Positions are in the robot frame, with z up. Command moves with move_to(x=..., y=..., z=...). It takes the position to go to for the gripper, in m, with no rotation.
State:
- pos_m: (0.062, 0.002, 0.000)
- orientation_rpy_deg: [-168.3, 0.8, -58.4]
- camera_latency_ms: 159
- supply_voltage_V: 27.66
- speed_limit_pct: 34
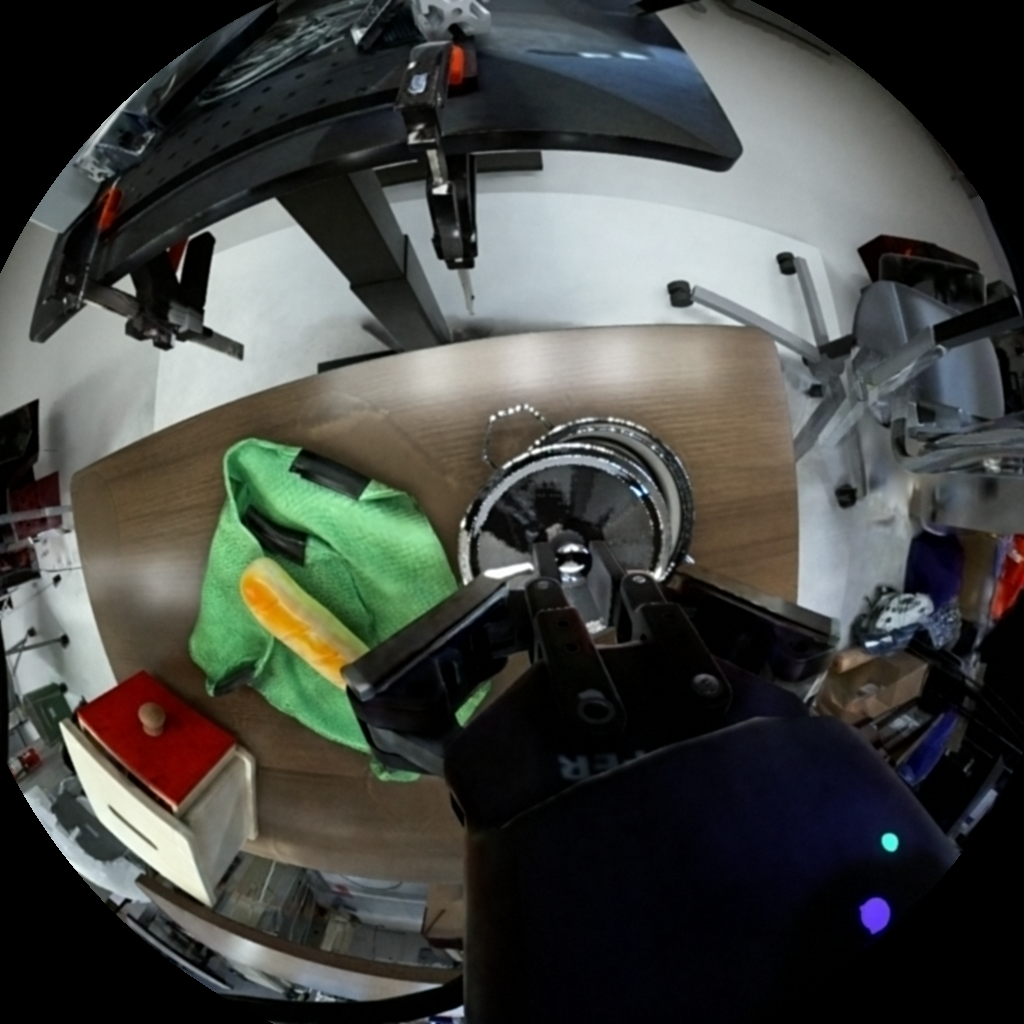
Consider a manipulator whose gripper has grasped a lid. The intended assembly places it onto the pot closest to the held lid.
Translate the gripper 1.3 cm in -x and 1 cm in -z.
move_to(x=0.049, y=0.002, z=-0.010)
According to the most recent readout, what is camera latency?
159 ms
